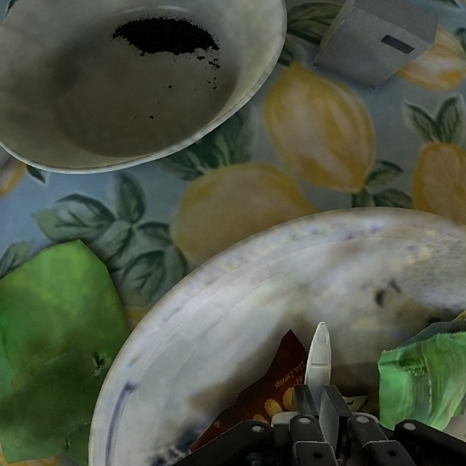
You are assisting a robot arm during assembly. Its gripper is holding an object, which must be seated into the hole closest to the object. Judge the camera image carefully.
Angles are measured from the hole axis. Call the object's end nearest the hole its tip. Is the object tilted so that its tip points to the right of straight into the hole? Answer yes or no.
no
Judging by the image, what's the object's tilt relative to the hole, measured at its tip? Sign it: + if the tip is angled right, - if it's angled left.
-11°
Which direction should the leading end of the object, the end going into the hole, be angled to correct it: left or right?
right
